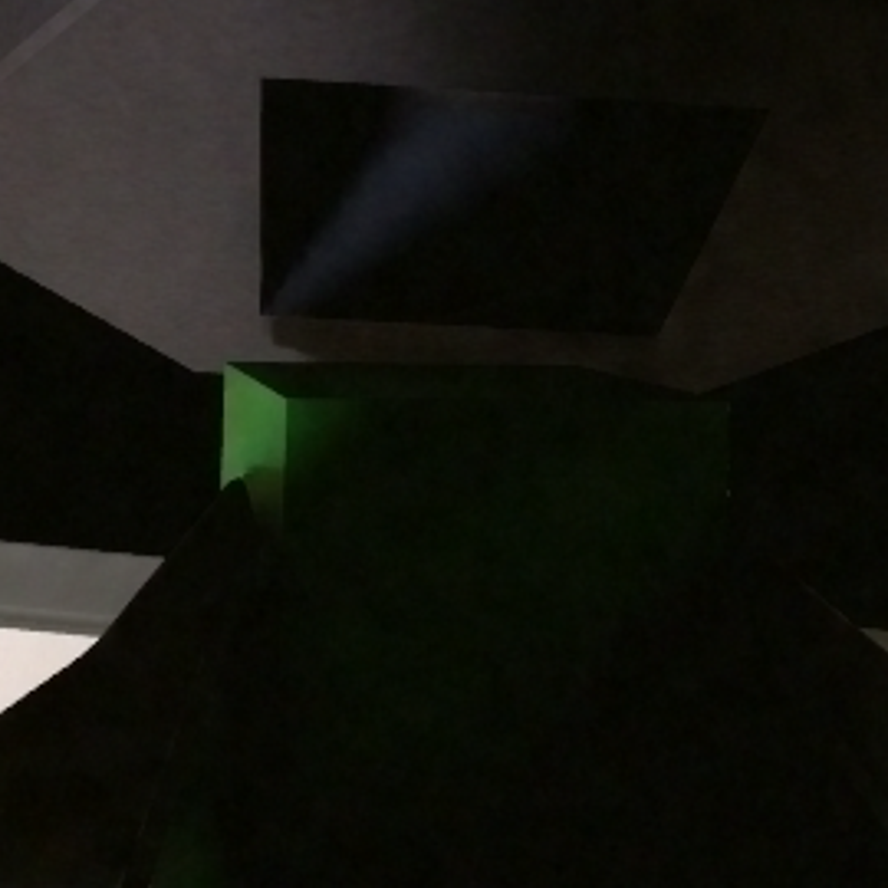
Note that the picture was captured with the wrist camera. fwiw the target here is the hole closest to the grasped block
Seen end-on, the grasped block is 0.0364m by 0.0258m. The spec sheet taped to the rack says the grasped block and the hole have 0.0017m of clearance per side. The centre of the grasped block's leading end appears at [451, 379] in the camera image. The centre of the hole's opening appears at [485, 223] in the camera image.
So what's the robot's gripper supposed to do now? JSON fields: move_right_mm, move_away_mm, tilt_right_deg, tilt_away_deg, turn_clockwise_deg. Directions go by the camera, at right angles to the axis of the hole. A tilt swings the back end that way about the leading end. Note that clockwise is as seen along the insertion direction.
{"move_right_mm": 2.0, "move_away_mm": -4.1, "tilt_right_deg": 0, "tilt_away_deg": -22, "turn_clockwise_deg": -7}
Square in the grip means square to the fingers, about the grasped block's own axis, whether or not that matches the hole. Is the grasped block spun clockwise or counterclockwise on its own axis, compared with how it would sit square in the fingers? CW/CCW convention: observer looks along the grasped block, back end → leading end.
clockwise
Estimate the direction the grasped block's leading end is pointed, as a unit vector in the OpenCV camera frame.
[0.02, -1.00, 0.07]
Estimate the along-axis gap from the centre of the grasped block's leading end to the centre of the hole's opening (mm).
9.2
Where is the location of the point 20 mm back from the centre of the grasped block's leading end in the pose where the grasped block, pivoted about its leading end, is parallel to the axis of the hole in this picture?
[440, 693]
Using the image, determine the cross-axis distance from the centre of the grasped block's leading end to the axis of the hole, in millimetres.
4.5
